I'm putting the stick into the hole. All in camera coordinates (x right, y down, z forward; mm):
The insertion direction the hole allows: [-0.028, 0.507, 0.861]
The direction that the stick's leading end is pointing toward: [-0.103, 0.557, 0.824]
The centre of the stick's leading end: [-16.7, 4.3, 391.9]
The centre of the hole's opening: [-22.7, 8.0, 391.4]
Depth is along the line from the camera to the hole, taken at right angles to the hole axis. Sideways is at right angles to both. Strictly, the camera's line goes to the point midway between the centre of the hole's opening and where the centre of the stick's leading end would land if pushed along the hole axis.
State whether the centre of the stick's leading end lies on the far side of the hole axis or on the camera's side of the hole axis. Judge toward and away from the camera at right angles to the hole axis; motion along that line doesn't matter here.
far side
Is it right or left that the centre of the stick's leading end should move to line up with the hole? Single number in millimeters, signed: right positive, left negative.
-6.2
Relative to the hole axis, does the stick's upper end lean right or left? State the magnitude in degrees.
4.5° right
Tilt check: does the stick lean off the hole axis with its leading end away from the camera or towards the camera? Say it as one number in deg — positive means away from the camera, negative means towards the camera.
-3.3
